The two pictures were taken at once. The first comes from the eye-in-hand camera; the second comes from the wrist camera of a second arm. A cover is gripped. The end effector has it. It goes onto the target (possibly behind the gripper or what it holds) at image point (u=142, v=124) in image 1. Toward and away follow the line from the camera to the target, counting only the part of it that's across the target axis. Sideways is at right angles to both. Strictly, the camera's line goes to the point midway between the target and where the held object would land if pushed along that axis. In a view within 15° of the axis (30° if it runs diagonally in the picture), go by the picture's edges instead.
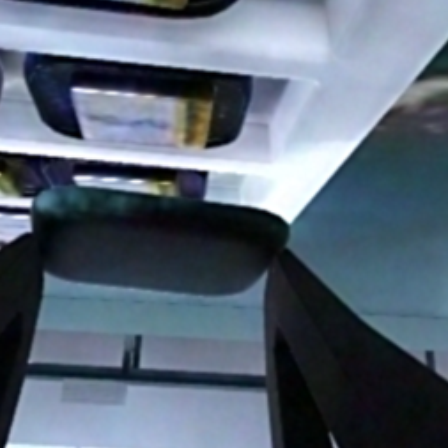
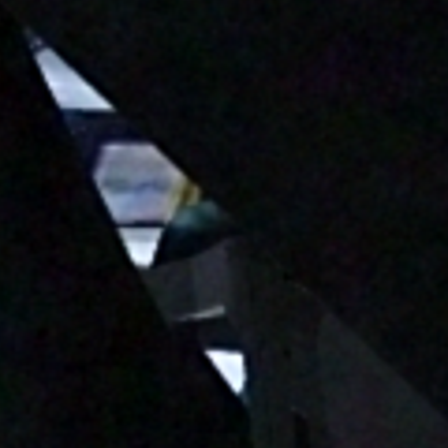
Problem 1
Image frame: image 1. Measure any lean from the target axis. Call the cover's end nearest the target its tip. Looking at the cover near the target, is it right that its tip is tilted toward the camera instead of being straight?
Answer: No
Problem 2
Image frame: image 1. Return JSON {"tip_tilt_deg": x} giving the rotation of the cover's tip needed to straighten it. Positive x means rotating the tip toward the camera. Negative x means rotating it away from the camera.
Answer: {"tip_tilt_deg": 10}
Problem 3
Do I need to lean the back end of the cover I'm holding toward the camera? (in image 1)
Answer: No.
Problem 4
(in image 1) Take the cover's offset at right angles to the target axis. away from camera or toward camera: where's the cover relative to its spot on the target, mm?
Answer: toward camera, 7.2 mm
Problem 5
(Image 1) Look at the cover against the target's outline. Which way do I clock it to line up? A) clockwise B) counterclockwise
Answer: B
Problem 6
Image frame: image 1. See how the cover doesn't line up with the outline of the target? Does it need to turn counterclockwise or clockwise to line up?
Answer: counterclockwise
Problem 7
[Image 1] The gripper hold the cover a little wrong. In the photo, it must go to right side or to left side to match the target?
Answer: Left side
